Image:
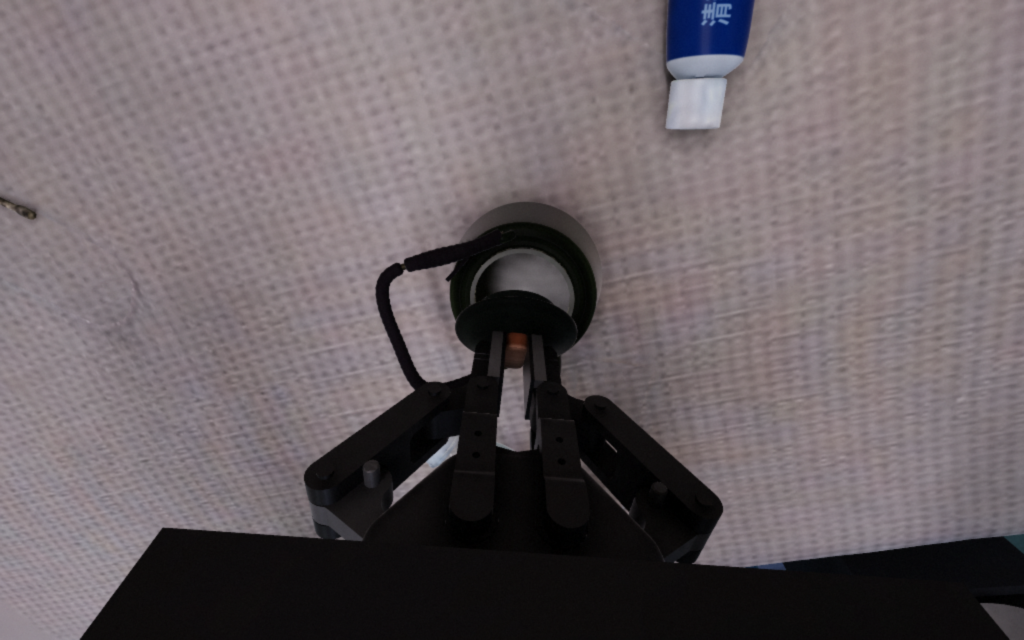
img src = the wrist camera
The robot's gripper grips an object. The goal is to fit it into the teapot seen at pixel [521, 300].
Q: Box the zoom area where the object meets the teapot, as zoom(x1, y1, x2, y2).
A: zoom(430, 170, 640, 380)
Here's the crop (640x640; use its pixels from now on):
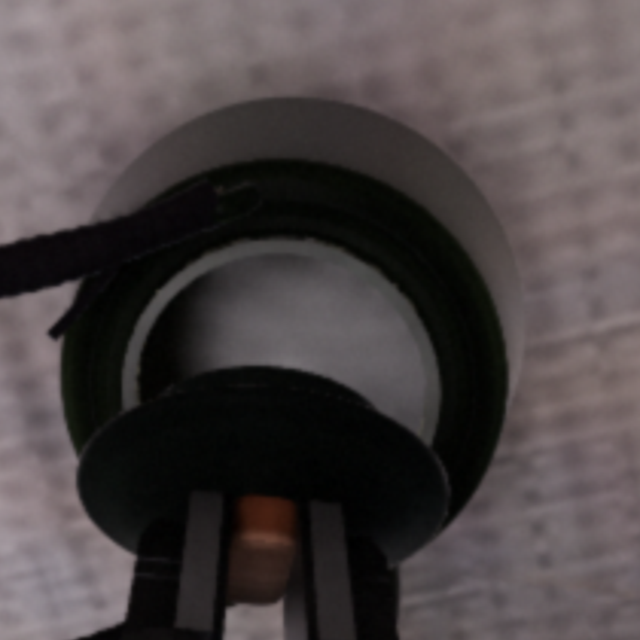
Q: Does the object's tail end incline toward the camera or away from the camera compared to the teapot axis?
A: Away
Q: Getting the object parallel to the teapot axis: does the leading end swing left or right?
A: Right
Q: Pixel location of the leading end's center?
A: [265, 437]
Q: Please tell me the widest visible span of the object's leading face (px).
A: 247
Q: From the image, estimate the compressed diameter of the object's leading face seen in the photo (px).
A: 135
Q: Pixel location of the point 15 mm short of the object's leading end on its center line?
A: [260, 513]
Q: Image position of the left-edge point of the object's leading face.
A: [142, 424]
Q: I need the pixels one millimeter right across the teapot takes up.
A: 5.4
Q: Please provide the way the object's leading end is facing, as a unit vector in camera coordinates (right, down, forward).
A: [0.06, -0.85, 0.53]
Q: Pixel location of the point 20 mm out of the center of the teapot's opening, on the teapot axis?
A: [272, 434]
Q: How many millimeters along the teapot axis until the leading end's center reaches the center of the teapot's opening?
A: 21.8 mm
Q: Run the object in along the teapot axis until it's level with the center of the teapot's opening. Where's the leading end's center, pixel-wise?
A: [274, 397]
